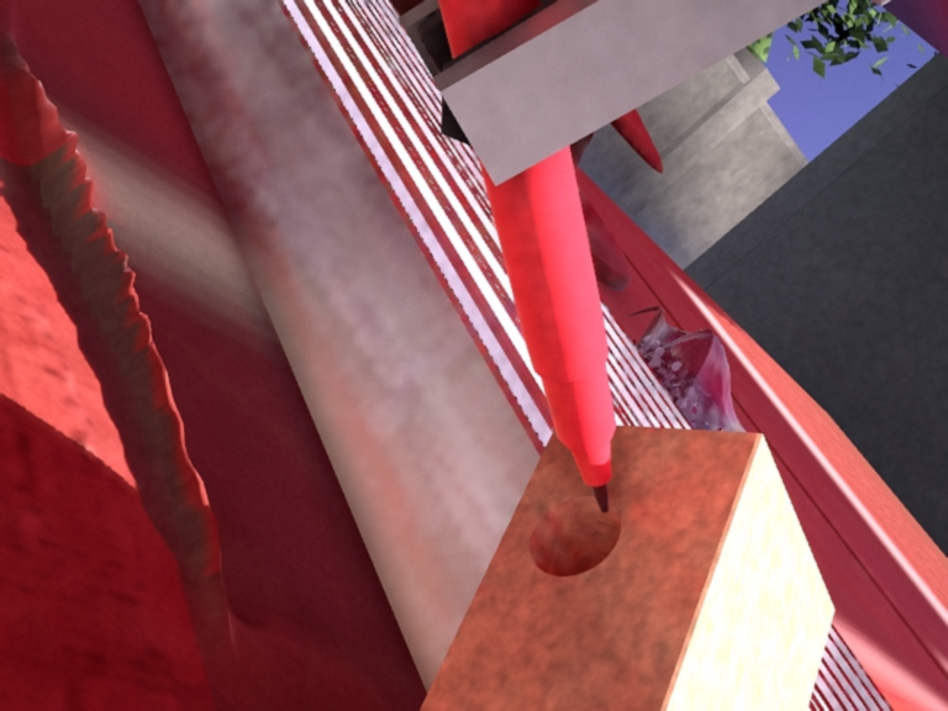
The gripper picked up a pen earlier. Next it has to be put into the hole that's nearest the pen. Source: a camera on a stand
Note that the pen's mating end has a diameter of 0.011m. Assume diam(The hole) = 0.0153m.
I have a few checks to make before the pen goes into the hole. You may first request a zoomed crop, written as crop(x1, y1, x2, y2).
crop(460, 360, 750, 650)
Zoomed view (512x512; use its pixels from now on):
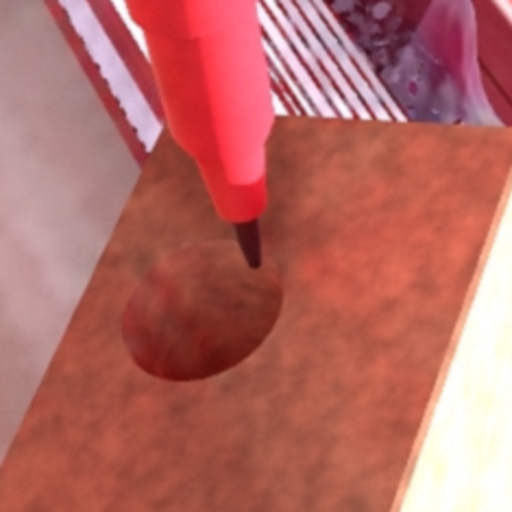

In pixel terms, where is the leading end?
[255, 268]

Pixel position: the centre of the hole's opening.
[201, 308]

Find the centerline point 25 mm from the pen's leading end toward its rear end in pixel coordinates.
[208, 55]

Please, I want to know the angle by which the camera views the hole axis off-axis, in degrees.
43 degrees

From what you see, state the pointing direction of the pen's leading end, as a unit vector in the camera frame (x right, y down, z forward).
[0.22, 0.77, 0.60]

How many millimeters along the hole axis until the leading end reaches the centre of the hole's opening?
1.2 mm

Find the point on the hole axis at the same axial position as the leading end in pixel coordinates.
[196, 300]

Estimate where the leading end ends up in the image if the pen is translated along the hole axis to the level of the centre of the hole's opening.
[260, 276]

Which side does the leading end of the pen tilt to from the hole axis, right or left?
Left

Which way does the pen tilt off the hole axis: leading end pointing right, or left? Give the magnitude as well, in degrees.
Left, 12 degrees
